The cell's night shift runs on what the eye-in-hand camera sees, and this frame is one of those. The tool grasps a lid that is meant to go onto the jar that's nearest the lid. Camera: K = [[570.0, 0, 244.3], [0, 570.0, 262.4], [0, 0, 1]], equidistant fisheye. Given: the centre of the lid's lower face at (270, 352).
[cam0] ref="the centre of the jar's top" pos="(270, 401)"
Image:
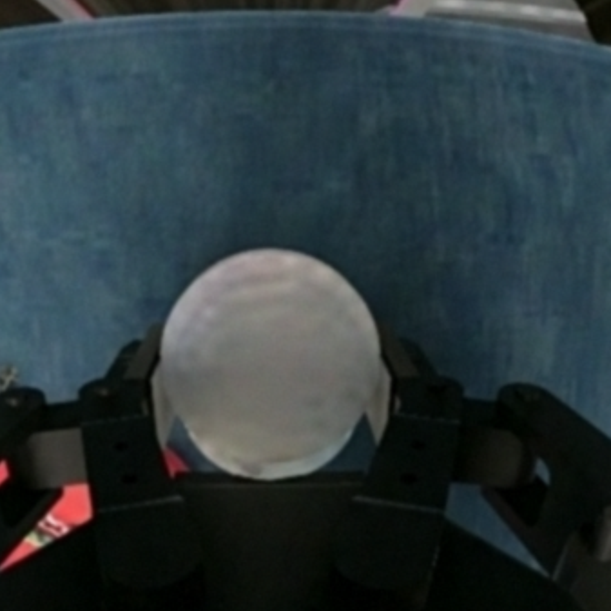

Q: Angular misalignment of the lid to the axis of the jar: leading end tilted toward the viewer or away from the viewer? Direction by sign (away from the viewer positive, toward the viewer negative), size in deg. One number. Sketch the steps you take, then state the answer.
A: Leading end at (270, 352)
10 mm back along its center line: (270, 364)
If it were straight, that would be at (270, 364)
The difference has a component of 0.0 px toward the viewer
At about 4.11 px/mm, that's 0.0 / 4.11 = 0.0 mm
Its back end leans asin(0.0 / 10) = 0° that way
=> 0
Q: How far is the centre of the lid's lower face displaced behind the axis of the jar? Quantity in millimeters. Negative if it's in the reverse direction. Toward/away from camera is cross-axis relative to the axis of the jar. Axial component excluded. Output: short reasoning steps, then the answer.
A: Leading end at (270, 352), jar at (270, 401)
Gap along the axis ≈ 5.0 mm
Pushed straight on, it lands at (270, 347)
Its miss has a component of 54.0 px toward the viewer
Scale that way ≈ 3.63 px/mm
Offset = 54.0 / 3.63 = 14.9 mm
=> -14.9
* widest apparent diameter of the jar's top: 182 px
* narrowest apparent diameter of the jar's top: 168 px
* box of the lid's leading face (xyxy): [167, 249, 372, 446]
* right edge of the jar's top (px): (361, 401)
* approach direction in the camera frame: [0.05, -0.12, 0.99]
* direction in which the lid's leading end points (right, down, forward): [0.05, -0.12, 0.99]
